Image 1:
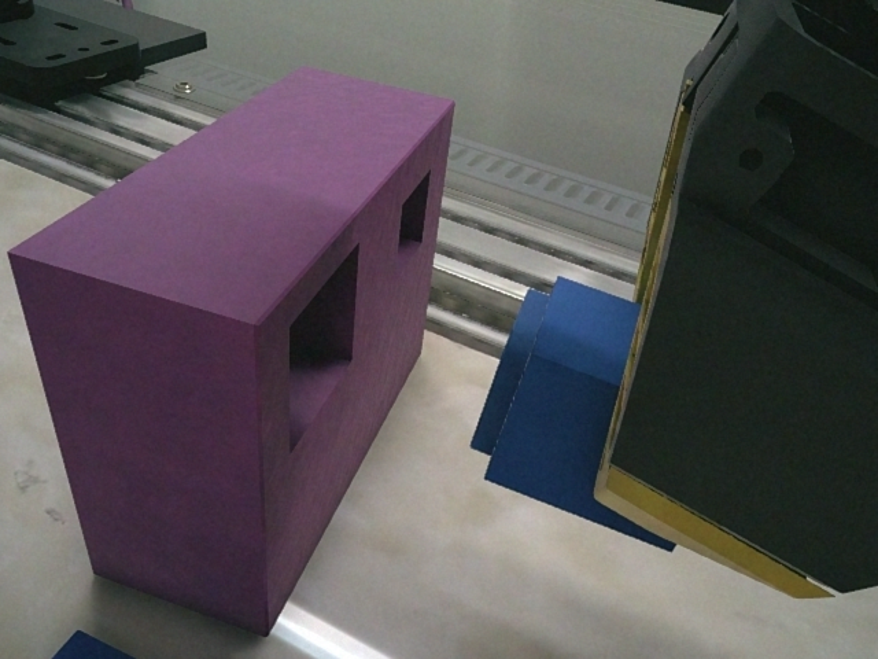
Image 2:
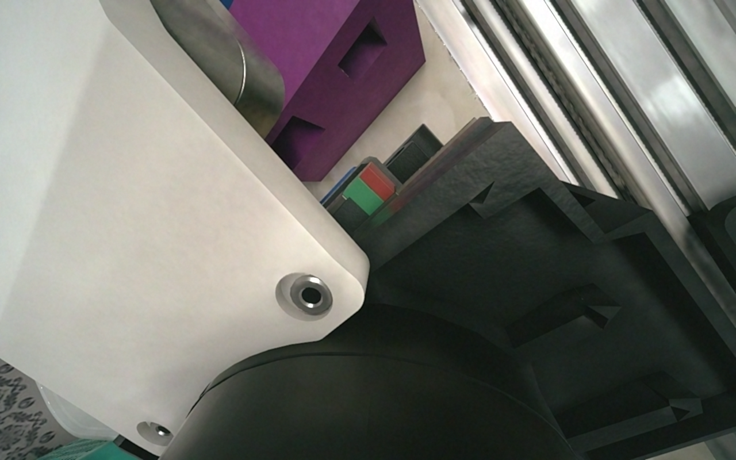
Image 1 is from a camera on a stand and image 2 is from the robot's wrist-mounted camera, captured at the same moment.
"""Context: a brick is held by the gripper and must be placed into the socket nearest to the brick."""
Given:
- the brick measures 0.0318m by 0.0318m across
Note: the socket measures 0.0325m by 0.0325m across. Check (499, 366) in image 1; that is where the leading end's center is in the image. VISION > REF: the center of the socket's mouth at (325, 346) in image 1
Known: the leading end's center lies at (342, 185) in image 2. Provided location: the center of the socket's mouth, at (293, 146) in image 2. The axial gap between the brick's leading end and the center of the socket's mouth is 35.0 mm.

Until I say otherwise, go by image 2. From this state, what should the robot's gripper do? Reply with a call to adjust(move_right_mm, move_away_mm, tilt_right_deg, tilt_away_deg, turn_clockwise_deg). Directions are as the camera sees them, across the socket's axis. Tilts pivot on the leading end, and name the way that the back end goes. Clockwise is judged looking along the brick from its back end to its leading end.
adjust(-5.9, 4.2, -2, -5, -4)
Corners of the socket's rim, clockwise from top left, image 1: (359, 241), (351, 360), (289, 455), (289, 326)
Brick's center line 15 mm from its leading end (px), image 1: (569, 392)
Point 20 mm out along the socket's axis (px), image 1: (417, 373)
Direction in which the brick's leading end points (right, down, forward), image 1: [-0.93, -0.34, 0.11]
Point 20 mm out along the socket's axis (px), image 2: (317, 173)
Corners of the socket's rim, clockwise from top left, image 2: (292, 115), (326, 129), (293, 169), (255, 167)
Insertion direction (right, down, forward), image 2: [-0.66, -0.75, 0.07]
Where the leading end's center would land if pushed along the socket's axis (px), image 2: (298, 136)
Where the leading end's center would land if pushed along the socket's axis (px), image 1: (339, 320)
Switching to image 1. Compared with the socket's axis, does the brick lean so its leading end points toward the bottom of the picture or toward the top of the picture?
Up
